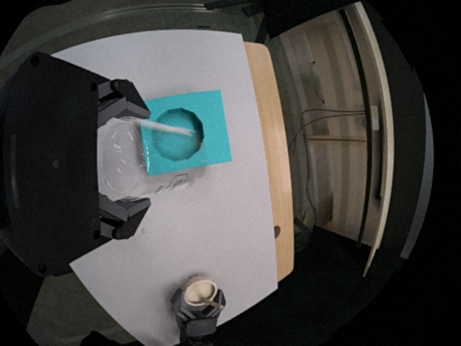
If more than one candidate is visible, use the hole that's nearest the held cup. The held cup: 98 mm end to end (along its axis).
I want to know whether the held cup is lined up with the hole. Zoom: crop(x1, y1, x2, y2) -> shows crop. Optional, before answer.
crop(80, 70, 250, 240)
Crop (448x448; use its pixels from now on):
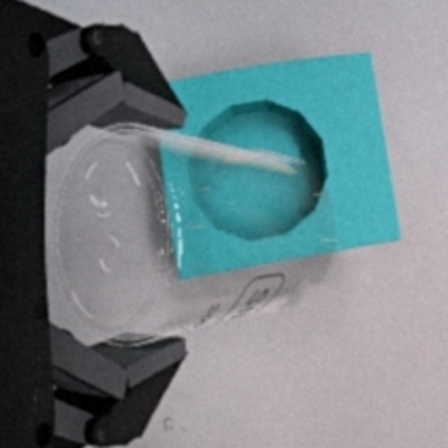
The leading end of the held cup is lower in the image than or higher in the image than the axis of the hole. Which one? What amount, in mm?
lower, 35 mm
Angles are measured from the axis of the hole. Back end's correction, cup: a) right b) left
a
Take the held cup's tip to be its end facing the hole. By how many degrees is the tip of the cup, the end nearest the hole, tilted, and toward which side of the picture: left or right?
31° to the right
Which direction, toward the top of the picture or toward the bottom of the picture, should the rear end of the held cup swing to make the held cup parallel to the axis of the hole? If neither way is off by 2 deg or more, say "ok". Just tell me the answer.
ok
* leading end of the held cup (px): [266, 232]
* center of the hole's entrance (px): [256, 168]
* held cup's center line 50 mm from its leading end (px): [196, 233]
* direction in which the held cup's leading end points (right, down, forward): [0.30, -0.08, 0.95]
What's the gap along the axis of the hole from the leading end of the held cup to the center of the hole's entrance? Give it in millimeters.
Hard to tell when looking along the axis: about 7 to 33 mm. A look from the side would help.
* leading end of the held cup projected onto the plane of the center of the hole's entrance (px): [268, 233]
